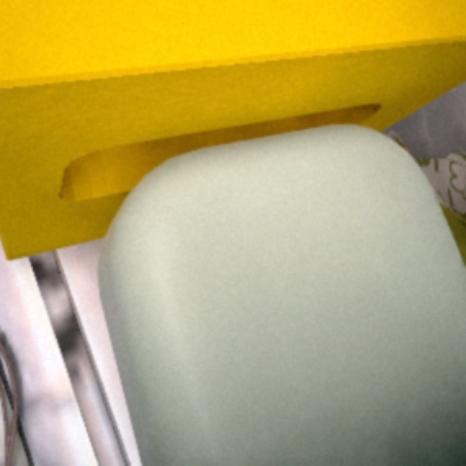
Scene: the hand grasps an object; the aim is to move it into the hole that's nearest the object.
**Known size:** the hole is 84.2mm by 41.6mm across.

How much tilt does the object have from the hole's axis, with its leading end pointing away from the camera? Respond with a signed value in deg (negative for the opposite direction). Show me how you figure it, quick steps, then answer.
If it were straight, the object would be seen about 77° from end-on
It's seen about 76° from end-on
Its back end leans 77 - 76 = 1° toward the camera, so its leading end points away from the camera
=> 1
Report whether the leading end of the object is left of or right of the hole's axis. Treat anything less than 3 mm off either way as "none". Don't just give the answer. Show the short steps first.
Leading end at (245, 154), hole at (227, 152)
Gap along the axis ≈ 2.3 mm
Pushed straight in, it lands at (242, 145)
Its miss has a component of 16.9 px right
Scale that way ≈ 3.81 px/mm
Offset = 16.9 / 3.81 = 4.4 mm
=> right
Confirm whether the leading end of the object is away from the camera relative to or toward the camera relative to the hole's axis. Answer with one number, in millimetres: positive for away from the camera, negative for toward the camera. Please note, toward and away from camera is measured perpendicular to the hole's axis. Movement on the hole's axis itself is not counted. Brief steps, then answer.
Leading end at (245, 154), hole at (227, 152)
Gap along the axis ≈ 2.3 mm
Pushed straight in, it lands at (242, 145)
Its miss has a component of 1.5 px toward the camera
Scale that way ≈ 0.91 px/mm
Offset = 1.5 / 0.91 = 1.6 mm
=> -1.6
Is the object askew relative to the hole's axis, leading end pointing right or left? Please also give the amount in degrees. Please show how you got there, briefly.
Leading end at (245, 154)
50 mm back along its center line: (309, 347)
If it were straight, that would be at (307, 347)
The difference has a component of 2.1 px right
At about 4.18 px/mm, that's 2.1 / 4.18 = 0.5 mm
Its back end leans asin(0.5 / 50) = 1° that way, so its leading end points left
=> left, 1°
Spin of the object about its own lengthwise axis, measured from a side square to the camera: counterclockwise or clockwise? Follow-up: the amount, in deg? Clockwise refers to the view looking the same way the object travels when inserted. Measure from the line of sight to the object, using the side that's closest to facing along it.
clockwise, 28°
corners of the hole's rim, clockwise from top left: (67, 153), (396, 99), (316, 151), (56, 205)
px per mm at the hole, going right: 3.8
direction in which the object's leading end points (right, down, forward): [-0.30, -0.93, 0.21]
